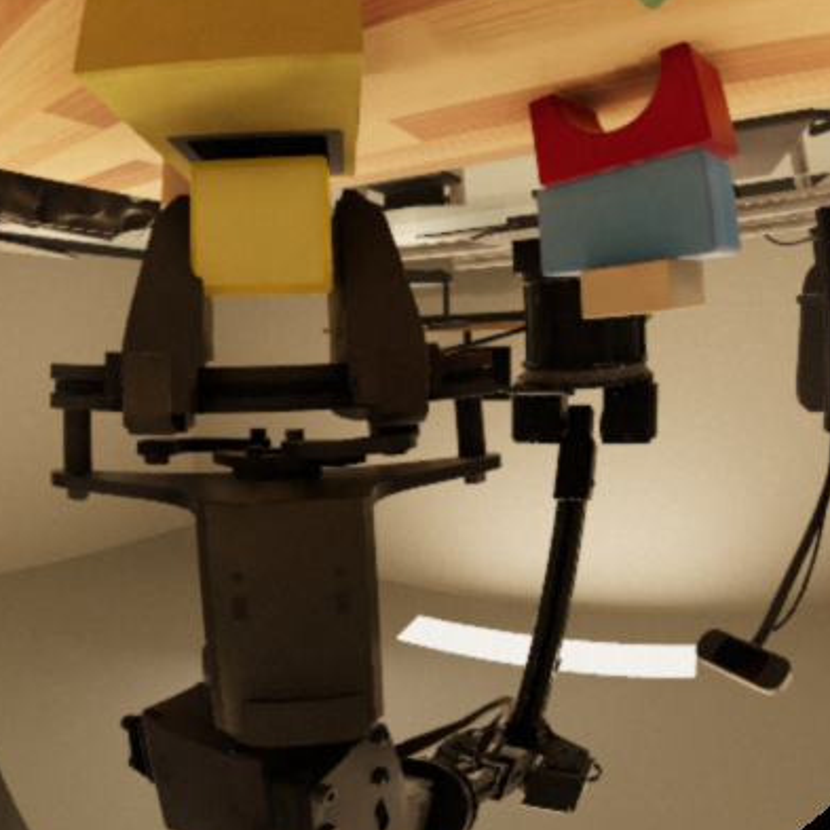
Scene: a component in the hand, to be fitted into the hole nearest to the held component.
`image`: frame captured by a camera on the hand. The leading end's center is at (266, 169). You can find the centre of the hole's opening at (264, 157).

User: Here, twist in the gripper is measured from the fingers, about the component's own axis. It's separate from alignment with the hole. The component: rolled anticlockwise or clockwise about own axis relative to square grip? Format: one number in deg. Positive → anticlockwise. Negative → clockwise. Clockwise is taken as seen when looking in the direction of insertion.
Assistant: +9.3

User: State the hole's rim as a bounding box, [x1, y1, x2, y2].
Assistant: [185, 135, 330, 175]

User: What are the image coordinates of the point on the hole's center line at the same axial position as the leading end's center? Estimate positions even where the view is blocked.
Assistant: (264, 169)

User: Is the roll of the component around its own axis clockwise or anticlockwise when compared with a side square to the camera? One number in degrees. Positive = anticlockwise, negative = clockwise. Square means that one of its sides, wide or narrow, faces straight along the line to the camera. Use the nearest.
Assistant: +8.1

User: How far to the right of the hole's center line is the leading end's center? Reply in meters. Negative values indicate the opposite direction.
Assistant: +0.0005

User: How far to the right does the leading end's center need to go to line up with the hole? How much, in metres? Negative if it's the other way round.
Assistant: -0.0005

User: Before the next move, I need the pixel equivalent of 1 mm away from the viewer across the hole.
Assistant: 1.2

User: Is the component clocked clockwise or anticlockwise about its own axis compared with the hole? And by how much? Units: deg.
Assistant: 0.2 degrees anticlockwise

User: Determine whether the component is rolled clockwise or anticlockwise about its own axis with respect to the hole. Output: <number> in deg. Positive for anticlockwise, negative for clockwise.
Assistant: +0.2

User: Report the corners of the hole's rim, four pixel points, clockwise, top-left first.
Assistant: (185, 141), (326, 135), (330, 171), (215, 175)

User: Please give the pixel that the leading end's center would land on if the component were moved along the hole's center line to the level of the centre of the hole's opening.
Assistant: (266, 157)

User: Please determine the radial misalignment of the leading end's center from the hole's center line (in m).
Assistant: 0.0006
